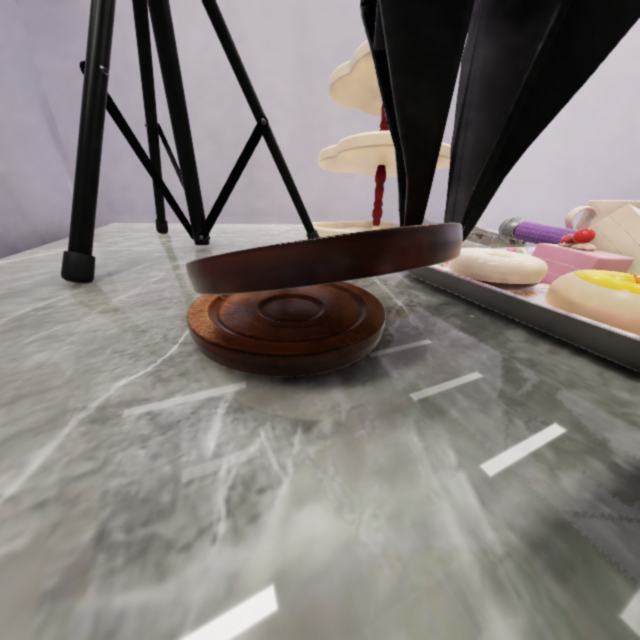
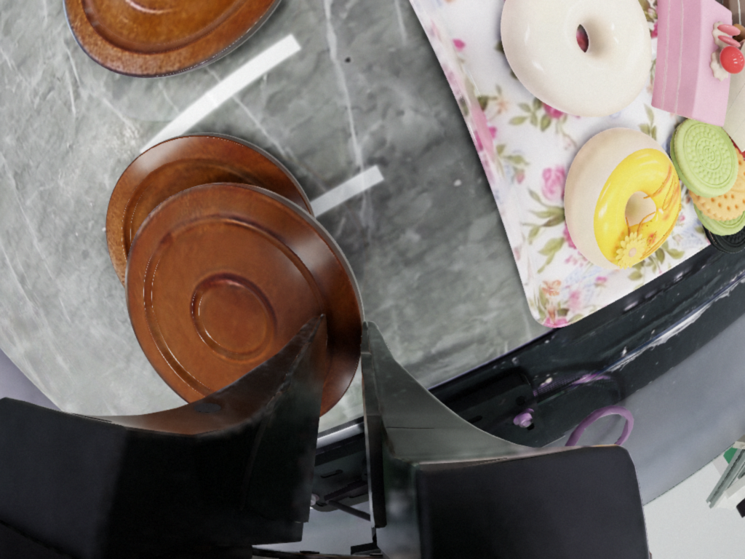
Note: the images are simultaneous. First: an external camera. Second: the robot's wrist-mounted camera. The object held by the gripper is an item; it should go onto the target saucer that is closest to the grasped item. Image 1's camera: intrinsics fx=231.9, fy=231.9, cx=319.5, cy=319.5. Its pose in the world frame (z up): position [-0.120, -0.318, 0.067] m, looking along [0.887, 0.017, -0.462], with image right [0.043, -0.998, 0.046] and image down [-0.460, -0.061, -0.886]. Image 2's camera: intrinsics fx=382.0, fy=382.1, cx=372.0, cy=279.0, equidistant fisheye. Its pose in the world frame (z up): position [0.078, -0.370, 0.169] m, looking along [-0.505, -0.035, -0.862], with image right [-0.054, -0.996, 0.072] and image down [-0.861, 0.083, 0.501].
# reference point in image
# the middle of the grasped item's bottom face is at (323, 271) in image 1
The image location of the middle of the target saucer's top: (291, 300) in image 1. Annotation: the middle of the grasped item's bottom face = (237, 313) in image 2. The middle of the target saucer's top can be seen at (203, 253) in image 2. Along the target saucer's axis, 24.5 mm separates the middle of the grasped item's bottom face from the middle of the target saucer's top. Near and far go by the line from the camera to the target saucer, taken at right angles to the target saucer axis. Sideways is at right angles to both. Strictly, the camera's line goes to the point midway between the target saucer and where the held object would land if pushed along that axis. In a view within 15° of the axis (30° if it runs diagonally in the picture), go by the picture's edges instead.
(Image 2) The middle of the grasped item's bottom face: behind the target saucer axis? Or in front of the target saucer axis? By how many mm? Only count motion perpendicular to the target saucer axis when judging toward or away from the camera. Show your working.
Image 2: leading end at (237, 313), target saucer at (203, 253)
Image 1: leading end at (323, 271), target saucer at (291, 300)
Let g be the gap along the axis, d the offset away from image 2's camera, and s the offset to the right in image 2
s ≈ 26.8 mm
In image 2 it looks 13.0 mm out along the axis: 0.54 g + 0.83 d - 0.11 s = 13.0
In image 1 it looks 13.9 mm out along the axis: 0.92 g - 0.26 d - 0.29 s = 13.9
Solving: g = 24.5 mm, d = 3.3 mm
=> Behind, 3.3 mm
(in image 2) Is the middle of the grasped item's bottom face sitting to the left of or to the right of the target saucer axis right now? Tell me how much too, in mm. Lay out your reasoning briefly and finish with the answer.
Leading end at (237, 313), target saucer at (203, 253)
Gap along the axis ≈ 24.5 mm
Pushed straight on, it lands at (248, 284)
Its miss has a component of 54.9 px to the right
Scale that way ≈ 2.05 px/mm
Offset = 54.9 / 2.05 = 26.8 mm
=> Right, 26.8 mm
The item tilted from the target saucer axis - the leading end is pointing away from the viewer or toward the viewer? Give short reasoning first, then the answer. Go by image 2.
If it were straight, the item would be seen about 38° from end-on
It's seen about 36° from end-on
Its tail end leans 38 - 36 = 2° toward the viewer, so its leading end points away from the viewer
=> Away
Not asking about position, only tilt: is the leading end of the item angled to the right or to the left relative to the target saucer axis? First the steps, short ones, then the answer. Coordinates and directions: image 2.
Leading end at (237, 313)
10 mm back along its center line: (227, 323)
If it were straight, that would be at (232, 327)
The difference has a component of 6.7 px to the left
At about 2.4 px/mm, that's 6.7 / 2.4 = 2.8 mm
Its tail end leans asin(2.8 / 10) = 16° that way, so its leading end points to the right
=> Right
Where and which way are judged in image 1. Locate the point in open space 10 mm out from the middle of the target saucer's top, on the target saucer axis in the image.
(290, 285)
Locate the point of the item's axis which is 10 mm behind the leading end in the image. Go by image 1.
(320, 249)
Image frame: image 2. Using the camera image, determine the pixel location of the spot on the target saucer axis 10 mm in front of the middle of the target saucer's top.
(196, 262)
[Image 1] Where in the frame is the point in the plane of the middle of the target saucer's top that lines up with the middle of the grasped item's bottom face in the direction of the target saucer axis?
(321, 317)
